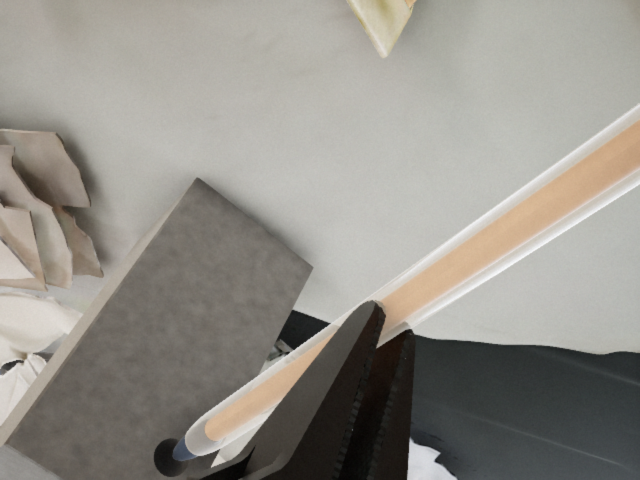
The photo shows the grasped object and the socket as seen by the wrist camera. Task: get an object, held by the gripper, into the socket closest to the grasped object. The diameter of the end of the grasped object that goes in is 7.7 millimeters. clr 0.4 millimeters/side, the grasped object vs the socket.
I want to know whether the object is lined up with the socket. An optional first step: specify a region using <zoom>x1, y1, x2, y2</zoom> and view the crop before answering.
<zoom>110, 350, 240, 480</zoom>
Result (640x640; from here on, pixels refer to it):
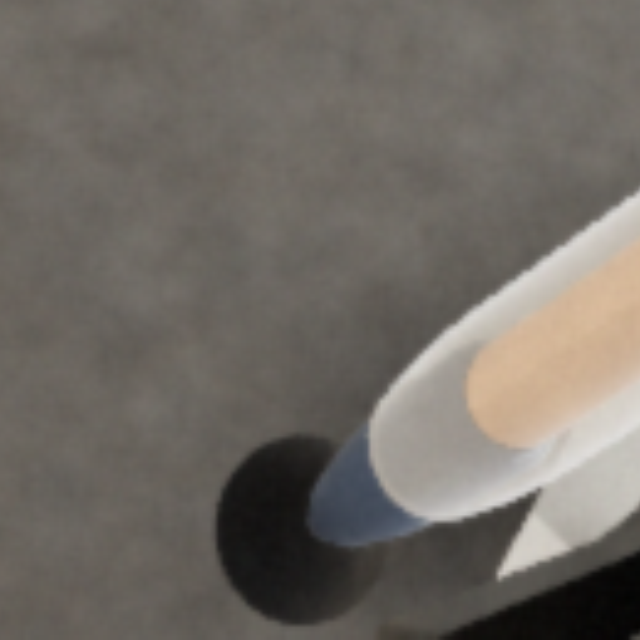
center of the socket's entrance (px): (303, 529)
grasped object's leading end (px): (323, 523)
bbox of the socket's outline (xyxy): [215, 434, 389, 625]
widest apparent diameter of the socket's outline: 191 px
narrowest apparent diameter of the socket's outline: 174 px
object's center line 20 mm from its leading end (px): (531, 383)
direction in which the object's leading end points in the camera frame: [-0.57, 0.49, 0.66]
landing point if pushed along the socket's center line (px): (298, 533)
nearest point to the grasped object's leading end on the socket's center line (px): (328, 519)

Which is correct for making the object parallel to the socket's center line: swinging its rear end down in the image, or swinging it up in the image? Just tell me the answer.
down

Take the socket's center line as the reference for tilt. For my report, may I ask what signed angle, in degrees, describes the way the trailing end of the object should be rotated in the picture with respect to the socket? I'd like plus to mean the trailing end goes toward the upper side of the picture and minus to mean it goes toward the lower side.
-6°

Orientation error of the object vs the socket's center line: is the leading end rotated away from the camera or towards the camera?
towards

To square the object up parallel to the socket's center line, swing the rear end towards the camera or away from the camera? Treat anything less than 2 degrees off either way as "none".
towards
